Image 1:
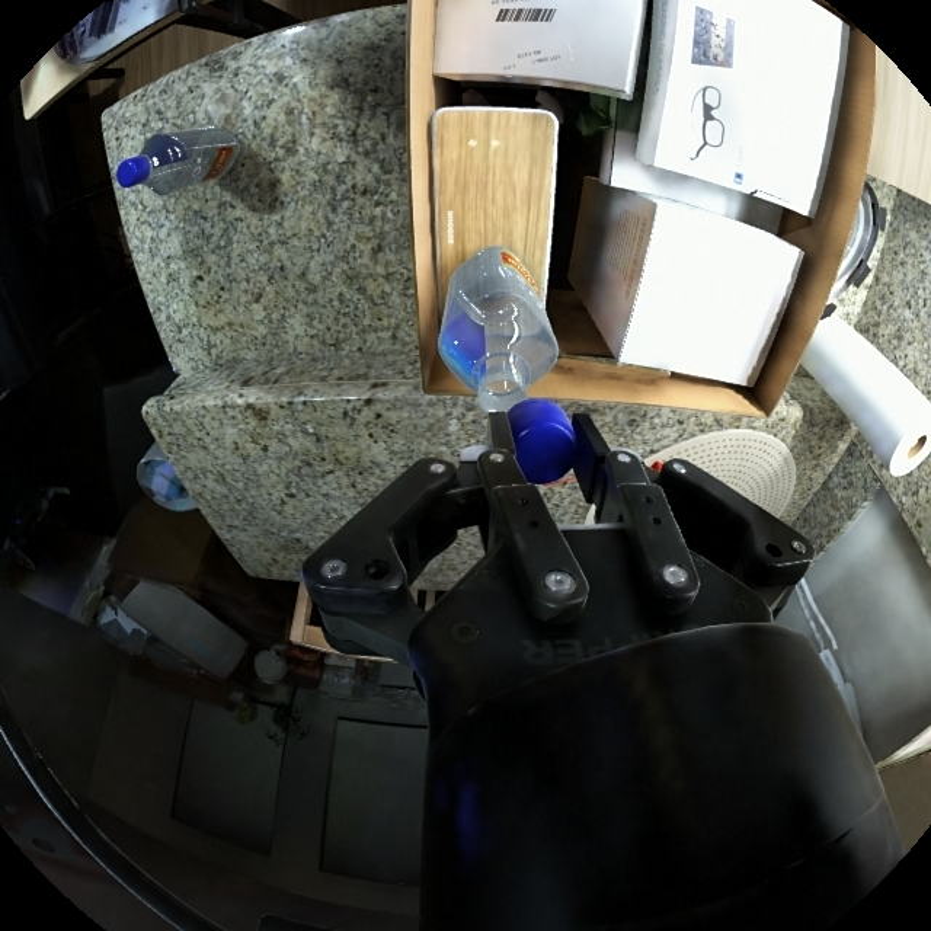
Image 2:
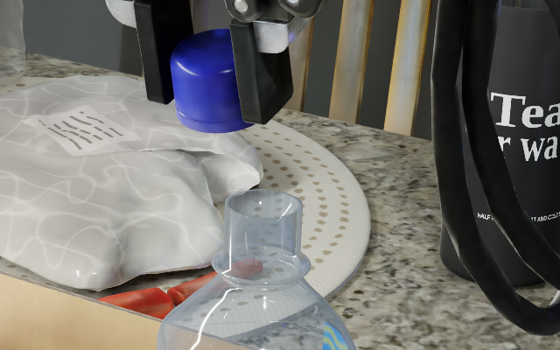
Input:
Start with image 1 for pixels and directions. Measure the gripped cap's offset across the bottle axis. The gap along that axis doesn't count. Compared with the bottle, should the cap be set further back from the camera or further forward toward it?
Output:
Further back

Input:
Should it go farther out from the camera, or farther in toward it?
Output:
Farther out from the camera, 5 mm.

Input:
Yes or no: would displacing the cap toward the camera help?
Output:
No

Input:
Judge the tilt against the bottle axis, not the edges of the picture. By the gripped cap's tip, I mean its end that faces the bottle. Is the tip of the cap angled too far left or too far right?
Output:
Too far left

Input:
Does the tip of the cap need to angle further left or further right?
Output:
Further right

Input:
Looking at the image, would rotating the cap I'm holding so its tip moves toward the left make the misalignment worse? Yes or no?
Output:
Yes

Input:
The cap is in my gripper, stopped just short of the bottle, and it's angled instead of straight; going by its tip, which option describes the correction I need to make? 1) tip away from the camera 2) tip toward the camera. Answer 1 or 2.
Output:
2

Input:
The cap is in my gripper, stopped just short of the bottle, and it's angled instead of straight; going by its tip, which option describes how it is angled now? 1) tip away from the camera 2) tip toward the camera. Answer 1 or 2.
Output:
1

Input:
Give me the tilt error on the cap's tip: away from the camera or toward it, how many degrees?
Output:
Away from the camera, 12°

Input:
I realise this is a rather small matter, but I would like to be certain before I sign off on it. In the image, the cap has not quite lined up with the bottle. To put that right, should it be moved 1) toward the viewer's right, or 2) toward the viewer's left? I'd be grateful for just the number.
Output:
2

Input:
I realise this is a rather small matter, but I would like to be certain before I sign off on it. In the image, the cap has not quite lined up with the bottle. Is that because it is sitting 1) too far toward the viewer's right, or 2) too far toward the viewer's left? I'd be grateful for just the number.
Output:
1
